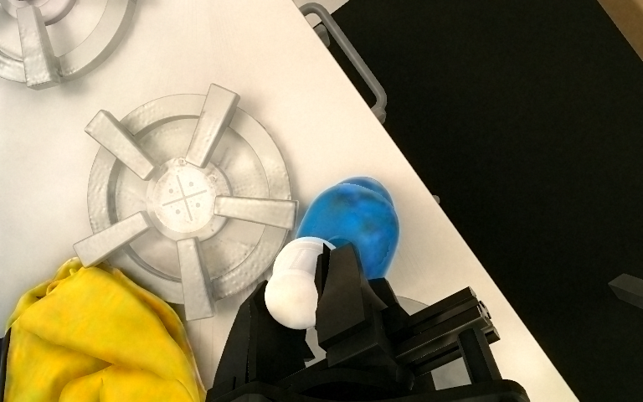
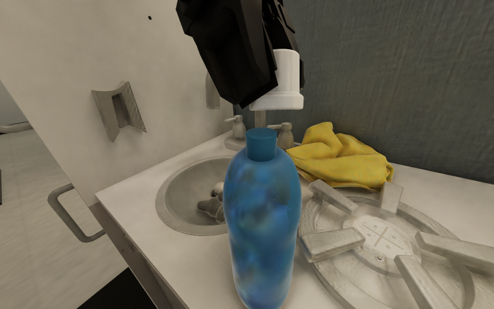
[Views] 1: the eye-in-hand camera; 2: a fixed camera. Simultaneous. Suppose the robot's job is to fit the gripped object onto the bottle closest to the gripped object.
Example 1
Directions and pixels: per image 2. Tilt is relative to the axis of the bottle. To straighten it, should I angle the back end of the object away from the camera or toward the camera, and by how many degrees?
Toward the camera, 14.3 degrees

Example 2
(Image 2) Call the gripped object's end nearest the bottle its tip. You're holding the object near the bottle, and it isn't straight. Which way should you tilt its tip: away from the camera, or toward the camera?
away

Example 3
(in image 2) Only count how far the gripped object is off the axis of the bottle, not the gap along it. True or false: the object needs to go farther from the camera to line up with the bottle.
False

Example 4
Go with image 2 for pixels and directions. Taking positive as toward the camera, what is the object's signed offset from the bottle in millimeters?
-6.3 mm

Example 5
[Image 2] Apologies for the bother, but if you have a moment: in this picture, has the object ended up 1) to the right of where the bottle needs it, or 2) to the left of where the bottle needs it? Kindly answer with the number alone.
1

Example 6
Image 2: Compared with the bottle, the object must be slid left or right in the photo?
Left

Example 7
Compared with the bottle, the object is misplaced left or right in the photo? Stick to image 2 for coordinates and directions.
Right
